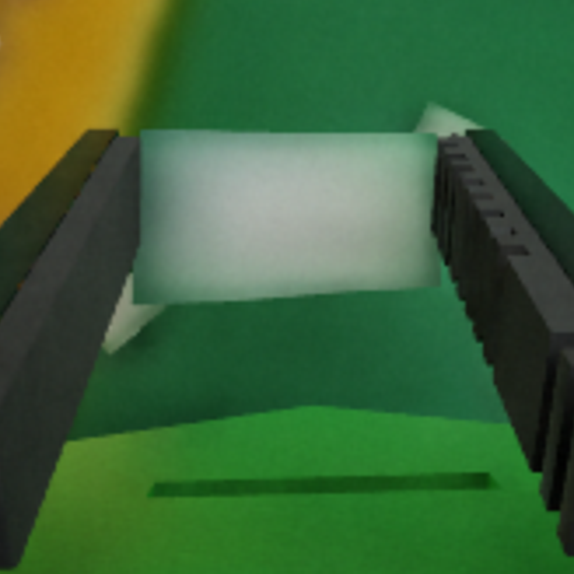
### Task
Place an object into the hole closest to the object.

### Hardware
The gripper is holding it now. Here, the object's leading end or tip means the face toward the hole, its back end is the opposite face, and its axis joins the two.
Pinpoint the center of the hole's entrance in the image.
(324, 485)
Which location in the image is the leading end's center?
(290, 299)
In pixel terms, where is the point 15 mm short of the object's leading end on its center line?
(288, 177)
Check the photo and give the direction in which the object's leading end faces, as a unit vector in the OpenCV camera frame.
[0.02, 1.00, -0.06]
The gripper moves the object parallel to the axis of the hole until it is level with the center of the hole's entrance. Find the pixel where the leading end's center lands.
(292, 480)
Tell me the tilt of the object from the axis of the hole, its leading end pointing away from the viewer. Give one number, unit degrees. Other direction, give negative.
-1
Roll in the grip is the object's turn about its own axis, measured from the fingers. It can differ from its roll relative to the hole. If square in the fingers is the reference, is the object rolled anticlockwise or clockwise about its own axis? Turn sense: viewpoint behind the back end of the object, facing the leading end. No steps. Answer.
anticlockwise
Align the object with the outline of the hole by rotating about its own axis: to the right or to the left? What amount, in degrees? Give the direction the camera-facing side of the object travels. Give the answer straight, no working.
left, 9°
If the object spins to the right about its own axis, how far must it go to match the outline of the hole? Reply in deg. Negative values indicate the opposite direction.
-9
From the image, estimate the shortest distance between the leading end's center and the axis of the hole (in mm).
4.2 mm
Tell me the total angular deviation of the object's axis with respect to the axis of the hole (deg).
1°
